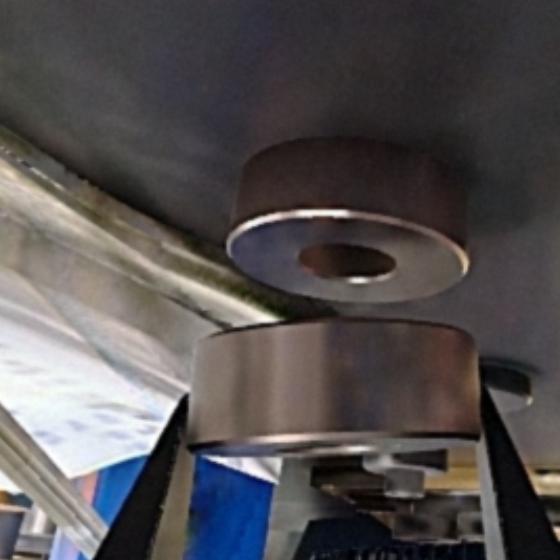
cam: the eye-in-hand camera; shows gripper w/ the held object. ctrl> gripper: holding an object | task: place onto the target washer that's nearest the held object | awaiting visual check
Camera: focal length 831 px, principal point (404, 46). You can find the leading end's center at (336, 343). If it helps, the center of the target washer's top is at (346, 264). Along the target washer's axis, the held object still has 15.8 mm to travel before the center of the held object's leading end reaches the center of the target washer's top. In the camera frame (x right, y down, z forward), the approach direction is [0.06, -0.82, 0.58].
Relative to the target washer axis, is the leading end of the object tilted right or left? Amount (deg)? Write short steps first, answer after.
Leading end at (336, 343)
10 mm back along its center line: (336, 420)
If it were straight, that would be at (328, 418)
The difference has a component of 7.8 px right
At about 7.34 px/mm, that's 7.8 / 7.34 = 1.1 mm
Its rear end leans asin(1.1 / 10) = 6° that way, so its leading end points left
So: left, 6°
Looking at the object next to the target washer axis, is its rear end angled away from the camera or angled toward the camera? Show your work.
If it were straight, the object would be seen about 75° from end-on
It's seen about 81° from end-on
Its rear end leans 81 - 75 = 6° away from the camera, so its leading end points toward the camera
So: away
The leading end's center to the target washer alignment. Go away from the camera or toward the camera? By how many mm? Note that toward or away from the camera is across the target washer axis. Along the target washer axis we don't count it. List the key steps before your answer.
Leading end at (336, 343), target washer at (346, 264)
Gap along the axis ≈ 15.8 mm
Pushed straight on, it lands at (347, 238)
Its miss has a component of 25.5 px toward the camera
Scale that way ≈ 2.32 px/mm
Offset = 25.5 / 2.32 = 11.0 mm
So: away, 11.0 mm
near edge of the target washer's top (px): (352, 215)
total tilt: 9°
